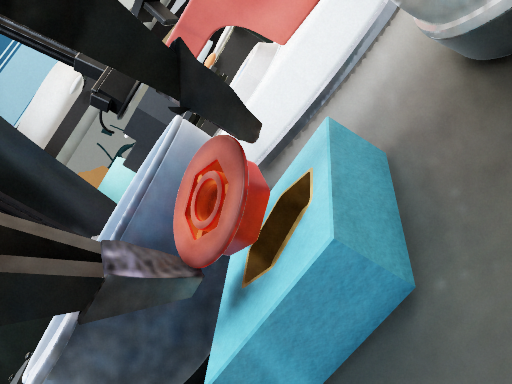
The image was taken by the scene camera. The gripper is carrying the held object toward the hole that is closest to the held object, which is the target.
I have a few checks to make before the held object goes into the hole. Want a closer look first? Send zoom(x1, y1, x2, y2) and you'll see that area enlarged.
zoom(130, 100, 350, 320)
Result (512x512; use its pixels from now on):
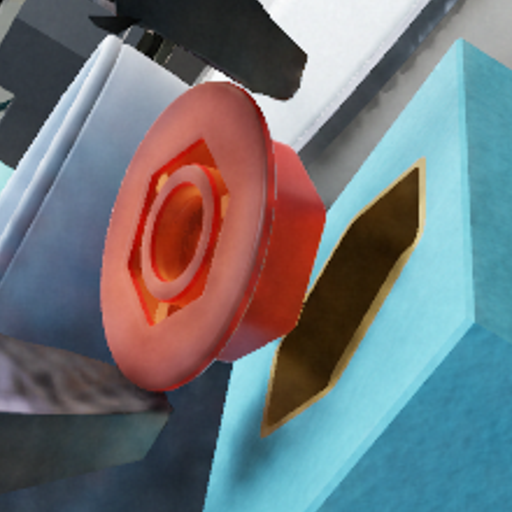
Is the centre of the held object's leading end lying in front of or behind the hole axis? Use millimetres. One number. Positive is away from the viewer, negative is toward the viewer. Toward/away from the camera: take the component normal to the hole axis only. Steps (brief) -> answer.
Leading end at [262, 254], hole at [342, 296]
Gap along the axis ≈ 7.7 mm
Pushed straight in, it lands at [315, 286]
Its miss has a component of 28.5 px away from the viewer
Scale that way ≈ 2.02 px/mm
Offset = 28.5 / 2.02 = 14.1 mm
=> 14.1
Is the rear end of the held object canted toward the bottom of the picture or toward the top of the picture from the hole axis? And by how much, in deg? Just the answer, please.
Down, 13°
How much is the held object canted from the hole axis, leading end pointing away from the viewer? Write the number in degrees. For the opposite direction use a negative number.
21
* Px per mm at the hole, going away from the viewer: 2.2
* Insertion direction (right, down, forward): [0.84, 0.50, 0.19]
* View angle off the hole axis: 76°
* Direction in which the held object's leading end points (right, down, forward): [0.82, 0.23, 0.53]
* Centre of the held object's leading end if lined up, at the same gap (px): [285, 262]
